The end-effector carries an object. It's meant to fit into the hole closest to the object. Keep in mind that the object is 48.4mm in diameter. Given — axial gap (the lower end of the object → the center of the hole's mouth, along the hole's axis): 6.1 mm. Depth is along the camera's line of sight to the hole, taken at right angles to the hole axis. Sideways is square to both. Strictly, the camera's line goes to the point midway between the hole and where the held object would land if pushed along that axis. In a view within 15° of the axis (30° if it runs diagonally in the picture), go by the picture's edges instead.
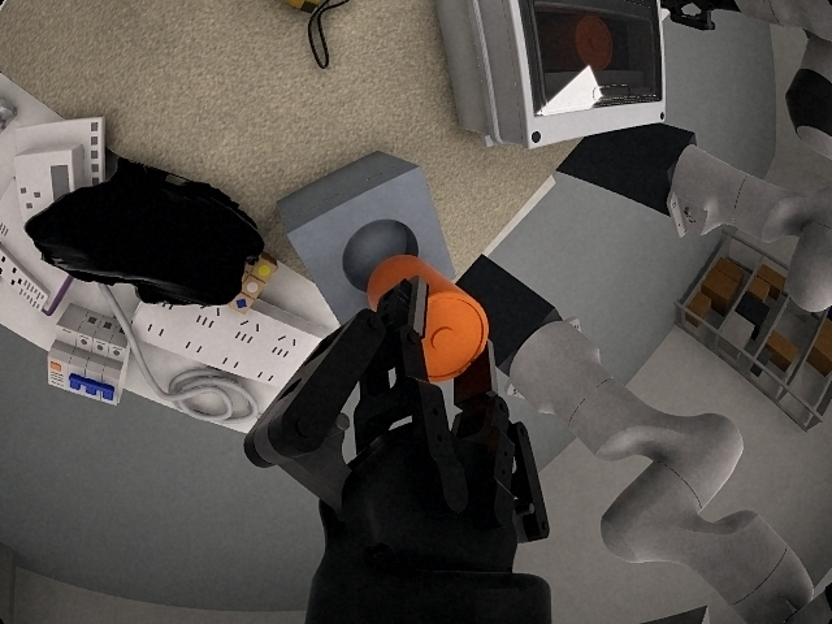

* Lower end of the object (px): [402, 289]
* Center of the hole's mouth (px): [381, 257]
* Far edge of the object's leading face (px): [422, 312]
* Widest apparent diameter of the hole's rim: 80 px
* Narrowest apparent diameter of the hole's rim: 68 px
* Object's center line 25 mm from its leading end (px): [412, 301]
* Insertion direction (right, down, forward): [-0.42, -0.51, 0.75]
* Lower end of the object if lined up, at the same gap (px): [384, 261]
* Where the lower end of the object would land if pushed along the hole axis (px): [398, 285]
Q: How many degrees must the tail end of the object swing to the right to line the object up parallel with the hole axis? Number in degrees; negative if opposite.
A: 0
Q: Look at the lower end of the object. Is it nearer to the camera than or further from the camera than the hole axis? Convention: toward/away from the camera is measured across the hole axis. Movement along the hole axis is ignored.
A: Further
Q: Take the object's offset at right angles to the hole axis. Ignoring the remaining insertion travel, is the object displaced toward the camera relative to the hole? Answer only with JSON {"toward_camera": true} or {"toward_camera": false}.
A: {"toward_camera": false}
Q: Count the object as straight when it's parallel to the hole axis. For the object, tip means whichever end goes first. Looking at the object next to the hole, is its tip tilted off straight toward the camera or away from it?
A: Its tip is tilted off away from the camera.
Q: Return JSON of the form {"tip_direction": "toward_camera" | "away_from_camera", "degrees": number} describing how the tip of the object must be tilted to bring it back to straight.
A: {"tip_direction": "toward_camera", "degrees": 14}
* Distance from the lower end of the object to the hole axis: 26.0 mm
